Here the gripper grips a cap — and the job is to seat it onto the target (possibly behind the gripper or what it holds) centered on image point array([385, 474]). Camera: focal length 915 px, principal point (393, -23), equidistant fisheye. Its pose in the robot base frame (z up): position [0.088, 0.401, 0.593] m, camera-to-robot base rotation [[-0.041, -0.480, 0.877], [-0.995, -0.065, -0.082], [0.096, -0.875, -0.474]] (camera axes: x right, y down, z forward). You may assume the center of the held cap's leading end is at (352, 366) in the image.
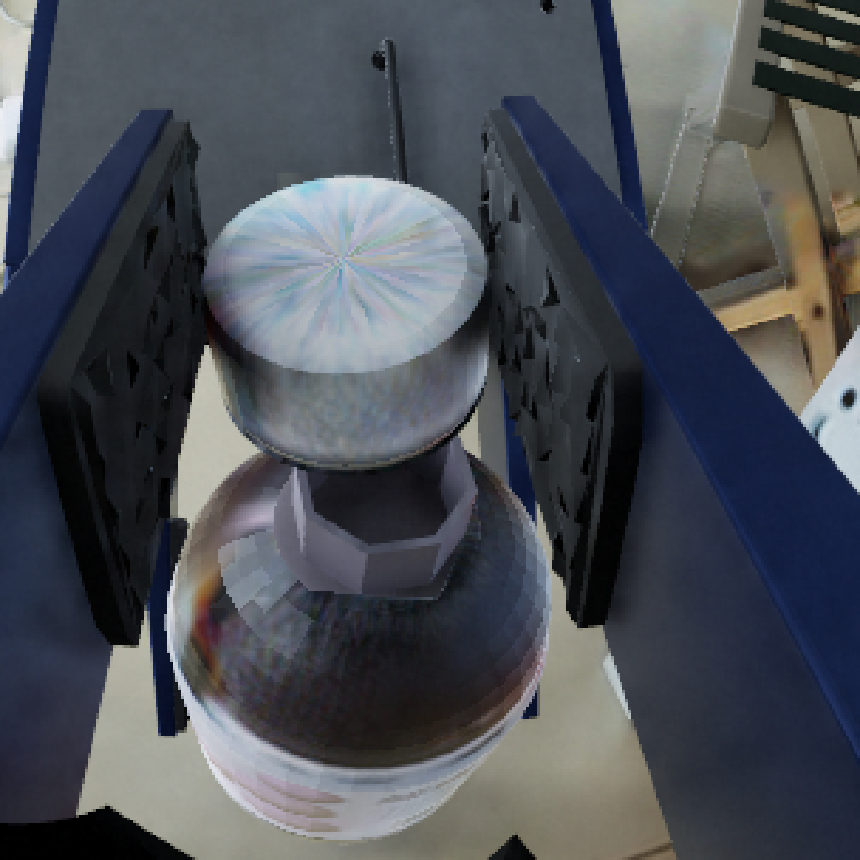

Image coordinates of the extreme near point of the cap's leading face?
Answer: (332, 476)

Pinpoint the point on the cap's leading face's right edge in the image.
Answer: (486, 373)

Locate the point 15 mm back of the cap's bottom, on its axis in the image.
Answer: (344, 281)

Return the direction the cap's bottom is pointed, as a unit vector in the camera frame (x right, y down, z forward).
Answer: [0.03, 0.89, 0.45]

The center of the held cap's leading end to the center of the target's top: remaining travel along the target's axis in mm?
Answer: 27 mm

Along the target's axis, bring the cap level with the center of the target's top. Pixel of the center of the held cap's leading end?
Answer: (339, 477)

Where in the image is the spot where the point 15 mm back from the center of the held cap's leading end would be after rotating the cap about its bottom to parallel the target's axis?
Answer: (361, 285)

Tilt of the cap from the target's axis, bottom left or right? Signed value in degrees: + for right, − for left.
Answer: 7

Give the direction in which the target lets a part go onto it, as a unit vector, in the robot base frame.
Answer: [0.00, 0.00, -1.00]

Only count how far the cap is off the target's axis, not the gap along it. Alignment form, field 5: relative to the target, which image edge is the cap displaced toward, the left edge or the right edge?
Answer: Left edge

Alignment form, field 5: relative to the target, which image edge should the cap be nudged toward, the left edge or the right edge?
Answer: Right edge

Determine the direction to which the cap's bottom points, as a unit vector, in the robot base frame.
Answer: [-0.04, -0.13, -0.99]

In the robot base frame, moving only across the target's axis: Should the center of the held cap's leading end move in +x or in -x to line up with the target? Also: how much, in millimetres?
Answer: +x, 1 mm

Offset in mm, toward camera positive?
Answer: 2 mm

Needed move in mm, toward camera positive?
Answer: -2 mm

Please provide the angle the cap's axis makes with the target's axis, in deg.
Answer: 8°
